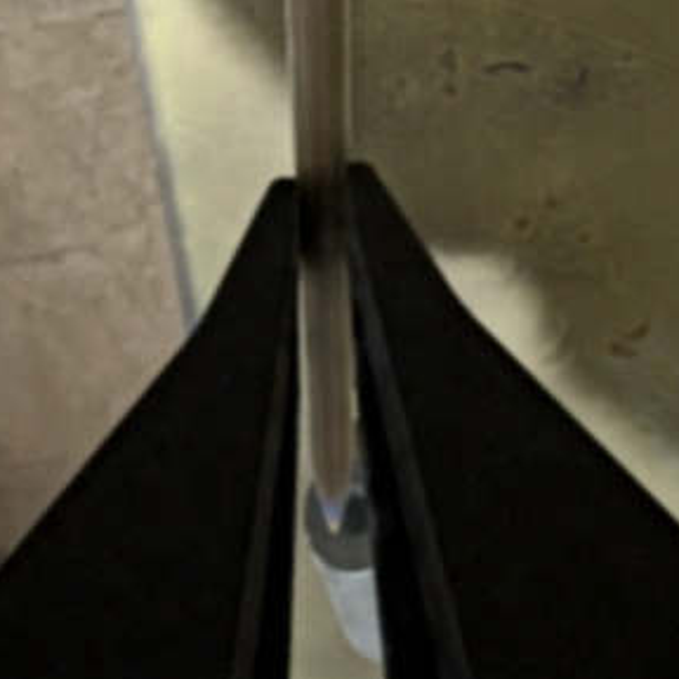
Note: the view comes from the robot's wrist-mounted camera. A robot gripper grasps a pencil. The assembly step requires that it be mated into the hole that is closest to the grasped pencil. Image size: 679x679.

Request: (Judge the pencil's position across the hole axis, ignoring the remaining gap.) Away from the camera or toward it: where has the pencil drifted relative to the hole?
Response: Toward it
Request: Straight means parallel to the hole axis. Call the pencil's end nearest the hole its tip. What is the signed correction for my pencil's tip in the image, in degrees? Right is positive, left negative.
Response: 10°
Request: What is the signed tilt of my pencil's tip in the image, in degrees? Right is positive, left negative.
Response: -10°
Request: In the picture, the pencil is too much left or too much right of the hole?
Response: Too much left
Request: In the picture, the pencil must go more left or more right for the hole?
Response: More right
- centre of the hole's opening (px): [353, 509]
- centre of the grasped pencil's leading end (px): [334, 526]
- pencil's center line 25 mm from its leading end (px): [331, 437]
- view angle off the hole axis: 25 deg
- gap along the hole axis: 4.2 mm
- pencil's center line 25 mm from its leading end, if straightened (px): [305, 449]
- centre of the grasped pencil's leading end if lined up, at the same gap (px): [349, 497]
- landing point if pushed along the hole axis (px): [338, 538]
